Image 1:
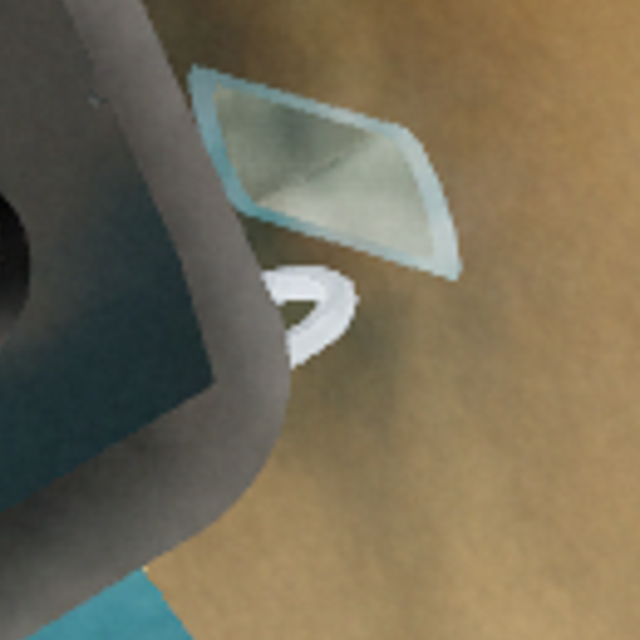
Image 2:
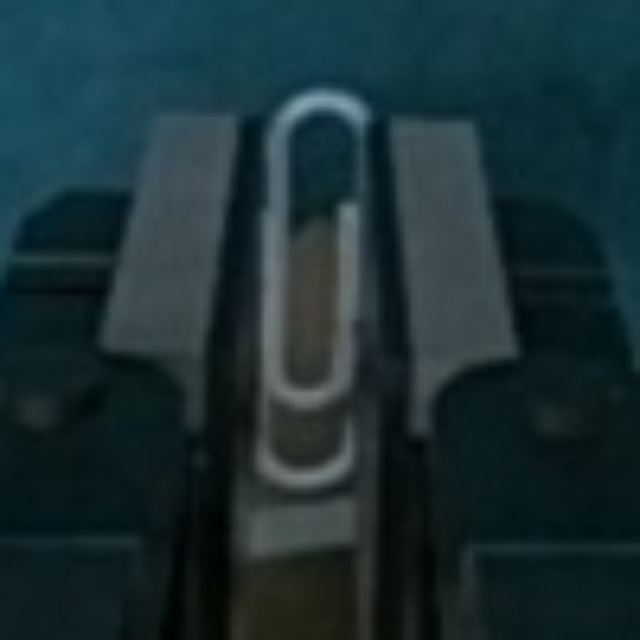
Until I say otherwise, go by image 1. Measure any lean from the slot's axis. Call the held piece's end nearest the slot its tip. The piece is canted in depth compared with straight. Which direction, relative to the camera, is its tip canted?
Toward the camera
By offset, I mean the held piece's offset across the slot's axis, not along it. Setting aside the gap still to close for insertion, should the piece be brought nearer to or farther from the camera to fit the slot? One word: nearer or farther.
nearer
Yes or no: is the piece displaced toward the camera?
No
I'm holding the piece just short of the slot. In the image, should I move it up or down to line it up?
up
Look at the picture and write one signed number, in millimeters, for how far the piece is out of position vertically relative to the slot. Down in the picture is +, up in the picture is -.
+3 mm
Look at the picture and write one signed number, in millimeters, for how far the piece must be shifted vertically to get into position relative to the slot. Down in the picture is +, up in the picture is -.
-3 mm
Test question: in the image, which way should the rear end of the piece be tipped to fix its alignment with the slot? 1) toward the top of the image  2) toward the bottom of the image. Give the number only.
2
